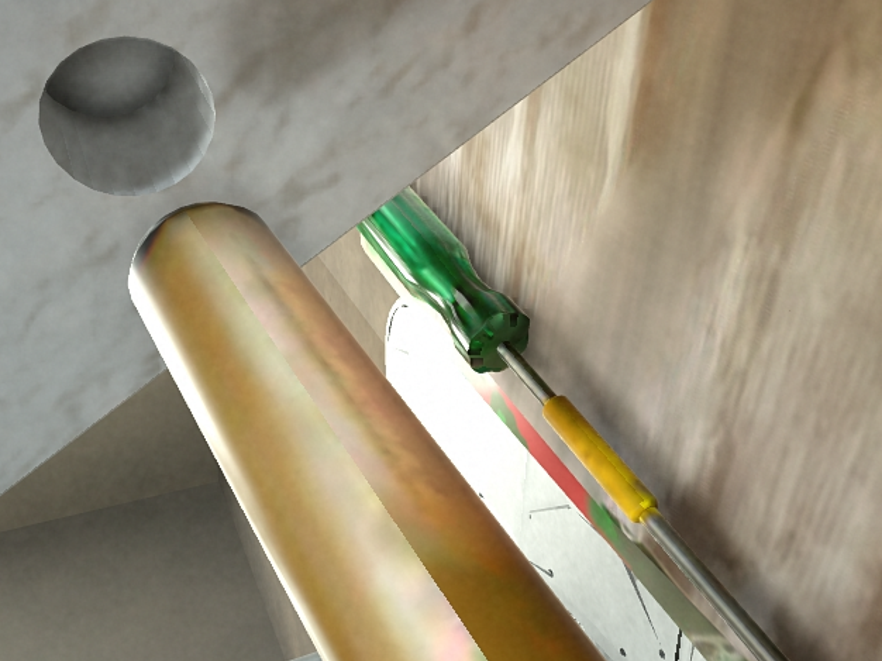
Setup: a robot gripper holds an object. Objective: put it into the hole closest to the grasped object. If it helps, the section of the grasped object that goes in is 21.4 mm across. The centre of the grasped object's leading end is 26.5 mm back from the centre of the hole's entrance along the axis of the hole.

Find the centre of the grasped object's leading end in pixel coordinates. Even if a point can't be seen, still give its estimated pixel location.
x=195, y=253
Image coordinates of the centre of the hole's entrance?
x=131, y=120
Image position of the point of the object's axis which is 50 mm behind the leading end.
x=373, y=533
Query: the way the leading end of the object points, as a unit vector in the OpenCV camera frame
[-0.54, -0.63, 0.55]
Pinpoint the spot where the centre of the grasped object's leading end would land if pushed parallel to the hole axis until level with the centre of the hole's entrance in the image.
x=159, y=167
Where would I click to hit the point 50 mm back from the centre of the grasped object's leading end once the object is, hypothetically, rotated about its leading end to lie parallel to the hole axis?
x=307, y=518
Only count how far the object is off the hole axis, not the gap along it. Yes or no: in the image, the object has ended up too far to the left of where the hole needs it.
No
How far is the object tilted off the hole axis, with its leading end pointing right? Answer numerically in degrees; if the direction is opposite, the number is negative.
-7
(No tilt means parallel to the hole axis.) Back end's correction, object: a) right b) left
b
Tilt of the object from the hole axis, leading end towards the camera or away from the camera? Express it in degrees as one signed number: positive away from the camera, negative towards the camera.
-10
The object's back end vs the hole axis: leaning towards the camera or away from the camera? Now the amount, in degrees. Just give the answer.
Away, 10 degrees
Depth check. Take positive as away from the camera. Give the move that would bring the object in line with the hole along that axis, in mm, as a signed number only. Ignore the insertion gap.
-9.1
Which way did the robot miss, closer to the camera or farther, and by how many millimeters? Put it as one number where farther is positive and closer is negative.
+9.1 mm
